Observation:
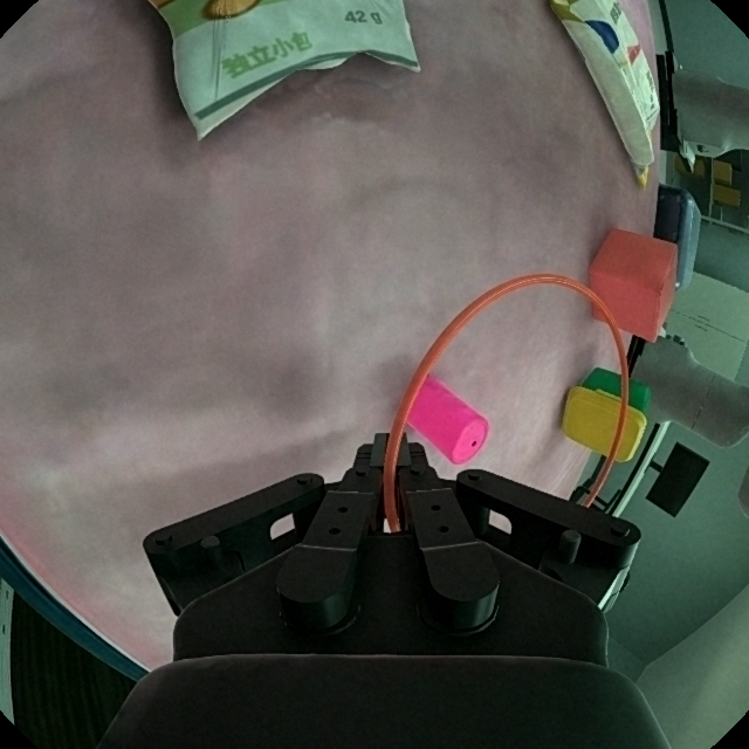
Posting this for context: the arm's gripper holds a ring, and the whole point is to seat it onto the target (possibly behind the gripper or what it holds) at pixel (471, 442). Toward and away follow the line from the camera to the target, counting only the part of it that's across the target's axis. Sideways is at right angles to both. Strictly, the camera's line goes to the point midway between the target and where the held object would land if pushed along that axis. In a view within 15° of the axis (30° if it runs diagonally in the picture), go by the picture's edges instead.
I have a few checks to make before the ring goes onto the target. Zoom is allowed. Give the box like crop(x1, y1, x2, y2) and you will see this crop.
crop(270, 220, 720, 670)
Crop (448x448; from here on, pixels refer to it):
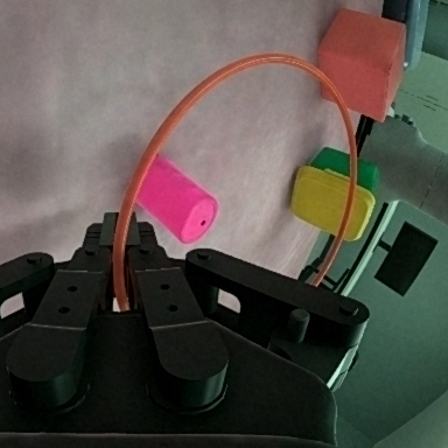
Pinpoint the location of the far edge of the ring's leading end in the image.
(323, 267)
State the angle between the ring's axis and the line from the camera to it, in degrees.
52°
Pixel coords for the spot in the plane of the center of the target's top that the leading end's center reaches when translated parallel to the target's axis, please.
(213, 191)
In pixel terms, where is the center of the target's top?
(200, 221)
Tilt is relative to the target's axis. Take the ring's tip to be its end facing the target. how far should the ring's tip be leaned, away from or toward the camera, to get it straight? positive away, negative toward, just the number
-19°
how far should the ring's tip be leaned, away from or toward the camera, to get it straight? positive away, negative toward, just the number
-19°
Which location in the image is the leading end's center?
(266, 225)
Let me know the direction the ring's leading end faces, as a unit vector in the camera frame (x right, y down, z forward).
[-0.33, -0.20, 0.92]
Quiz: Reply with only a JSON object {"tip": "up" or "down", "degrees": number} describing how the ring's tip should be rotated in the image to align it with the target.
{"tip": "up", "degrees": 3}
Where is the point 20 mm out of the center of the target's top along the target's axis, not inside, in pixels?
(229, 243)
